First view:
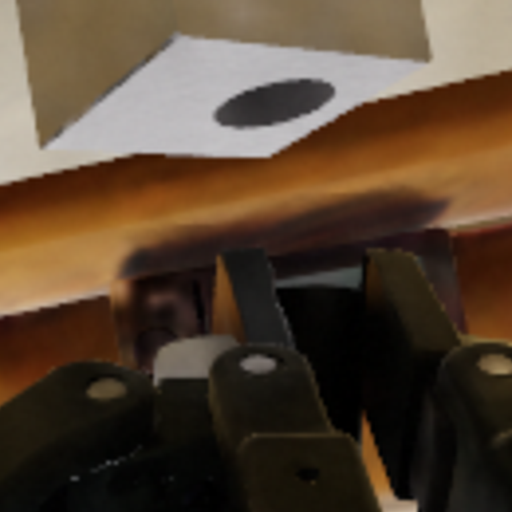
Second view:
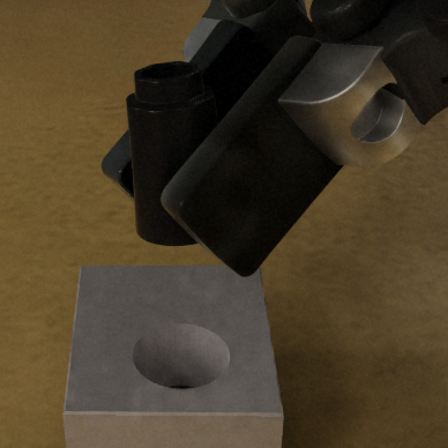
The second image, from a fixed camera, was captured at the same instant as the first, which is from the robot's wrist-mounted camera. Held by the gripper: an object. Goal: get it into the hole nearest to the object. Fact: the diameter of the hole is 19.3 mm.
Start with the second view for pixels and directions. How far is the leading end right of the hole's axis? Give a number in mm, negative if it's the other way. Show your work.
Leading end at [182, 225], hole at [180, 354]
Gap along the axis ≈ 31.2 mm
Pushed straight in, it lands at [182, 355]
Its miss has a component of 1.6 px right
Scale that way ≈ 5.04 px/mm
Offset = 1.6 / 5.04 = 0.3 mm
So: 0.3
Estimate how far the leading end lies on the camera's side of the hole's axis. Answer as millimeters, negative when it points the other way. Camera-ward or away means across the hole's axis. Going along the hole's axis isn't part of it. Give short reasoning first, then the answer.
The second view: leading end at [182, 225], hole at [180, 354]
The first view: leading end at [310, 296], hole at [273, 105]
Let g be the gap along the axis, d the offset away from the second view's camera, and s the offset to the right in the second view
s ≈ 0.3 mm
In the second view it looks 23.1 mm out along the axis: 0.75 g + 0.66 d = 23.1
In the first view it looks 29.4 mm out along the axis: 0.94 g - 0.23 d - 0.24 s = 29.4
Solving: g = 31.2 mm, d = -0.5 mm
So: 0.5
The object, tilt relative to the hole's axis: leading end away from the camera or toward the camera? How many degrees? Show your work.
If it were straight, the object would be seen about 56° from end-on
It's seen about 65° from end-on
Its rear end leans 65 - 56 = 9° away from the camera, so its leading end points toward the camera
So: Toward, 9°
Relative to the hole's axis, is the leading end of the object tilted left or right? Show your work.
Leading end at [182, 225]
20 mm back along its center line: [172, 121]
If it were straight, that would be at [182, 128]
The difference has a component of 10.3 px left
At about 5.87 px/mm, that's 10.3 / 5.87 = 1.8 mm
Its rear end leans asin(1.8 / 20) = 5° that way, so its leading end points right
So: Right
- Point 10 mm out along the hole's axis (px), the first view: [284, 165]
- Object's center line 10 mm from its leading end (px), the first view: [310, 359]
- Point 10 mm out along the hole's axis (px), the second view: [180, 315]
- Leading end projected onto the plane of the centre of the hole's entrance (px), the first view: [276, 104]
